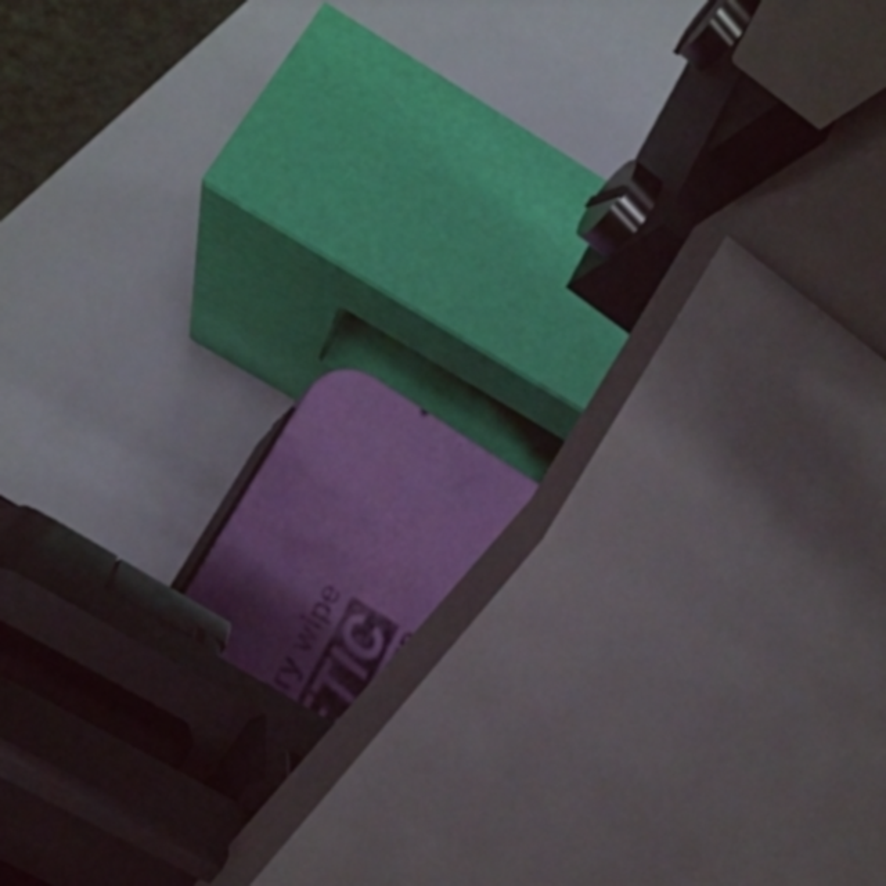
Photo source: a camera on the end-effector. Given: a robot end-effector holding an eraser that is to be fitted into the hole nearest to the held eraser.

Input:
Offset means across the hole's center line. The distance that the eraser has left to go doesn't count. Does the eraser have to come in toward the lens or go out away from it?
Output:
out
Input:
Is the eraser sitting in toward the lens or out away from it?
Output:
in
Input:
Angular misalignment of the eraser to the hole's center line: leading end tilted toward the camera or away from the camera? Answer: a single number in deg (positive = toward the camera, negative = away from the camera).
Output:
-3
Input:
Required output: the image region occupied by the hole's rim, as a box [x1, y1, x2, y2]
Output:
[314, 305, 597, 490]
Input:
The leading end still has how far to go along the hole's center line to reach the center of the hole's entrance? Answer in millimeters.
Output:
16 mm
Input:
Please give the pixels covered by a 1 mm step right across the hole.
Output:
5.2
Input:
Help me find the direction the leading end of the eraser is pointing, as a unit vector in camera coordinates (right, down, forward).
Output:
[0.43, -0.82, 0.38]
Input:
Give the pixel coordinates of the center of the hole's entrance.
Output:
[447, 406]
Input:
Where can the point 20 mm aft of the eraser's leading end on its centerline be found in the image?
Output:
[381, 548]
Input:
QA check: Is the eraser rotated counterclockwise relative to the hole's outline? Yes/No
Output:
No
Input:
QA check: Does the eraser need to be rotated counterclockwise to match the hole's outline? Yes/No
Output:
Yes
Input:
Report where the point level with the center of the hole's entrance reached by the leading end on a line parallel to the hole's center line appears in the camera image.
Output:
[477, 369]
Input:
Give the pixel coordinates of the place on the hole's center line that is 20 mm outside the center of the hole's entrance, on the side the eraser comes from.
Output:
[399, 493]
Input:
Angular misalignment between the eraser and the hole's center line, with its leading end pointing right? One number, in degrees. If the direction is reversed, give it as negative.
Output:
0
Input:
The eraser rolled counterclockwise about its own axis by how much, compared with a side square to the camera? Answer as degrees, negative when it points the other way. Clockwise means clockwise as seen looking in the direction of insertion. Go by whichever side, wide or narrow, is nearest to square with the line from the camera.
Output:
-14
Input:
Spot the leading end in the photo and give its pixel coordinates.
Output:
[436, 446]
